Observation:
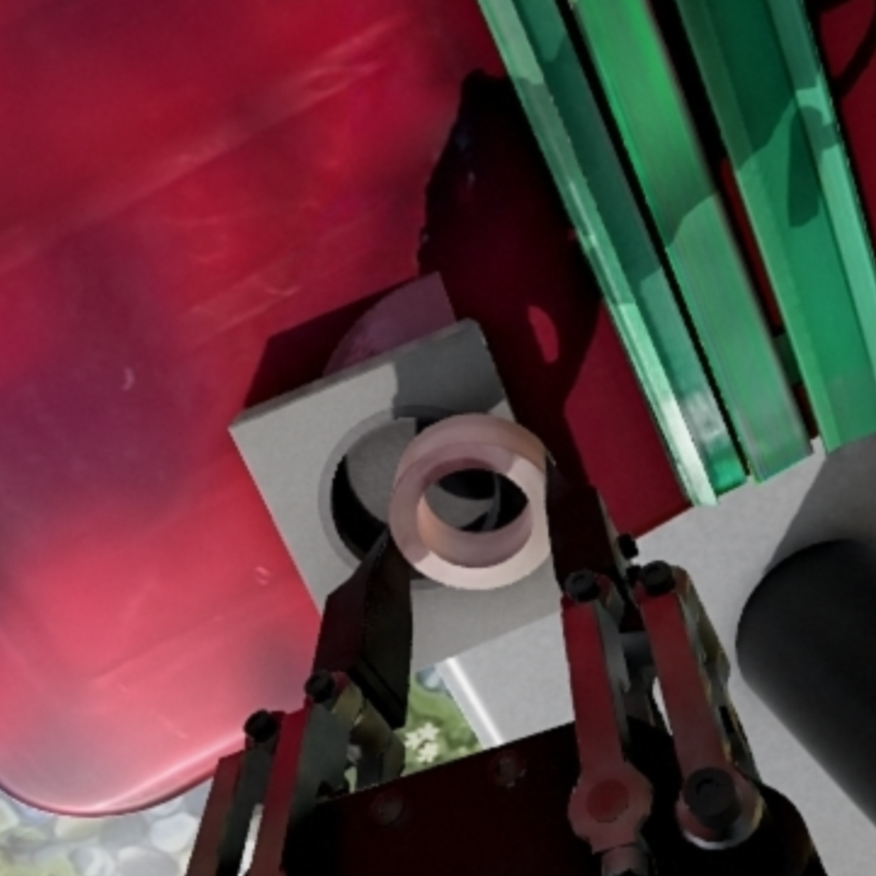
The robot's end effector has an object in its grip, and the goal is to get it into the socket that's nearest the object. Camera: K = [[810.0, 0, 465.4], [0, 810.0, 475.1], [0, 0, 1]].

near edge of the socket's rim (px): x=386, y=421
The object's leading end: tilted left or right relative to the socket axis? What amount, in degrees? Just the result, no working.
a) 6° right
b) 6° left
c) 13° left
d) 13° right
d
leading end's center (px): x=476, y=486
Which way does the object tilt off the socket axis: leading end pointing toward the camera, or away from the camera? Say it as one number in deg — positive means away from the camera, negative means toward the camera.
-10
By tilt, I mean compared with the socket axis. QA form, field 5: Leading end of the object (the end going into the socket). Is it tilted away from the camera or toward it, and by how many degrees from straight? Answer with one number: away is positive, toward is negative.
-10°
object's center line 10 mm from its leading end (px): x=475, y=506
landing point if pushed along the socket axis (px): x=472, y=479
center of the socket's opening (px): x=416, y=500
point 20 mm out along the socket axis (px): x=421, y=523
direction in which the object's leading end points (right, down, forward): [0.03, -0.48, 0.88]
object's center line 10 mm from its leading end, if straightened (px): x=481, y=497
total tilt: 16°
